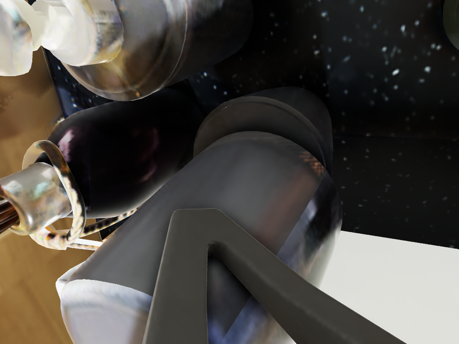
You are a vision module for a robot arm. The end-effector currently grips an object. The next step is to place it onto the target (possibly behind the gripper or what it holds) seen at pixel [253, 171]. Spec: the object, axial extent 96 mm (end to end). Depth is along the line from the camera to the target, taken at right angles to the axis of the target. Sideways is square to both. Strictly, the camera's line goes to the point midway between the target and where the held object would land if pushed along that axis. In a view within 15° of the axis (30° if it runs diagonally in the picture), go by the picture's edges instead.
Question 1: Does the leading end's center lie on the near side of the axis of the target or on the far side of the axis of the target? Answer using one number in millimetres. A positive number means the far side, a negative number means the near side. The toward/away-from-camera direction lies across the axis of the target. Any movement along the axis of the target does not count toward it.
10

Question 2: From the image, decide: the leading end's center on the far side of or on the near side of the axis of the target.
Far side

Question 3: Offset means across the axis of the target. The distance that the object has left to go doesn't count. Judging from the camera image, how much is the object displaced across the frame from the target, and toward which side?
14 mm toward the right

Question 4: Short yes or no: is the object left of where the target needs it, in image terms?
No

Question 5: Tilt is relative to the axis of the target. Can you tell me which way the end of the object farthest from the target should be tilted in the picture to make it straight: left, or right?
Right

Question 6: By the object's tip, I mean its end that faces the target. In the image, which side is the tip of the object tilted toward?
Right
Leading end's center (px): [259, 206]
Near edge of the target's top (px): [291, 115]
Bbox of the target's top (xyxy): [193, 103, 325, 229]
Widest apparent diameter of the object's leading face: 161 px
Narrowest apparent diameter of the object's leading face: 128 px
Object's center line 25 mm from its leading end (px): [240, 232]
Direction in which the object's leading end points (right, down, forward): [0.43, -0.39, 0.82]
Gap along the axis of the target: 10 mm
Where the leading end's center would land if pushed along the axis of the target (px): [264, 198]
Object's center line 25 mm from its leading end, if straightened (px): [242, 233]
